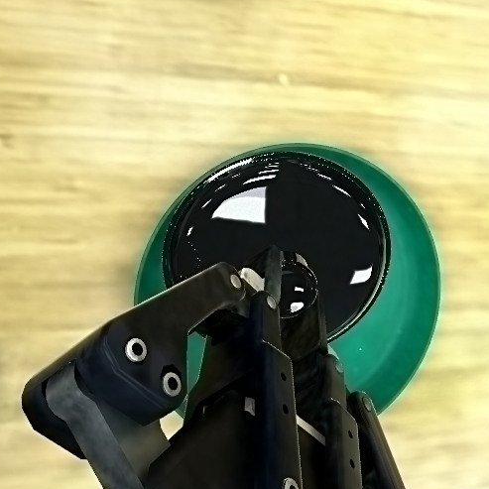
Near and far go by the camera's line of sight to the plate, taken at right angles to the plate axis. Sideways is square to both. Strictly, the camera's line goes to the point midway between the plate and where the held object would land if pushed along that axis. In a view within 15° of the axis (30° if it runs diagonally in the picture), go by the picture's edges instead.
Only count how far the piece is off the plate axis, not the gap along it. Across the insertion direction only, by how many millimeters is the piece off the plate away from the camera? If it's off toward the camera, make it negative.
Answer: -31.1 mm

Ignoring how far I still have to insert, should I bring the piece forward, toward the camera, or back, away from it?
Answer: I should bring it back.

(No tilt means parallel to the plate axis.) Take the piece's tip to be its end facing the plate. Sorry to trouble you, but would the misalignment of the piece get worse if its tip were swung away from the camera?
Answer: No

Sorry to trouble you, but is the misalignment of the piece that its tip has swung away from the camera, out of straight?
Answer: No

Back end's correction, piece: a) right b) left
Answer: a

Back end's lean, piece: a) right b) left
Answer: b
